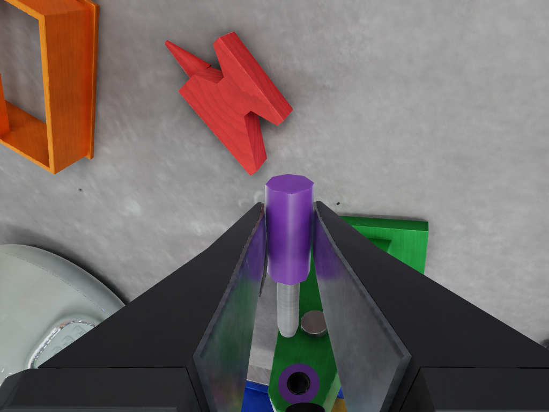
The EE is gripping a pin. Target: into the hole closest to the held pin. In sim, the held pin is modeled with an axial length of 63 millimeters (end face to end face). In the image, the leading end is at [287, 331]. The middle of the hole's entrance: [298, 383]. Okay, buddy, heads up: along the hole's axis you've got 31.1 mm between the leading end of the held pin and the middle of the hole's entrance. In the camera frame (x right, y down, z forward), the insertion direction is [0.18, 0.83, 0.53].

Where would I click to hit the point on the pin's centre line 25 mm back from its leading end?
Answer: [288, 281]

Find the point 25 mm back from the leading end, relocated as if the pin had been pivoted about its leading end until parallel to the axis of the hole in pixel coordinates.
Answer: [276, 286]

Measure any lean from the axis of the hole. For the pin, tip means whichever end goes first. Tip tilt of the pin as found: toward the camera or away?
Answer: As found, the tip is tilted 4° toward the camera.

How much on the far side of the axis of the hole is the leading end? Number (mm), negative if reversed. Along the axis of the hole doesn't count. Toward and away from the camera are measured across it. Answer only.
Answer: 3

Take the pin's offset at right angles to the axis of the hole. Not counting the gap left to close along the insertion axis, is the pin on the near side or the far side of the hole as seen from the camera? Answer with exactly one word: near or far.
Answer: far

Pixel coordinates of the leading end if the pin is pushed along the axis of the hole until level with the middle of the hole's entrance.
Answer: [298, 377]

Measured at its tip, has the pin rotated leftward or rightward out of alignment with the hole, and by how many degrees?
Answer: Leftward, 10°

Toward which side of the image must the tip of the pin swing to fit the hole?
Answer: Right

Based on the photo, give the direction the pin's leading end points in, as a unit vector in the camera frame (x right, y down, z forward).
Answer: [0.01, 0.89, 0.45]

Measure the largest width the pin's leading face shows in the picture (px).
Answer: 17

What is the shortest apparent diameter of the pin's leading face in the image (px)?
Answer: 13
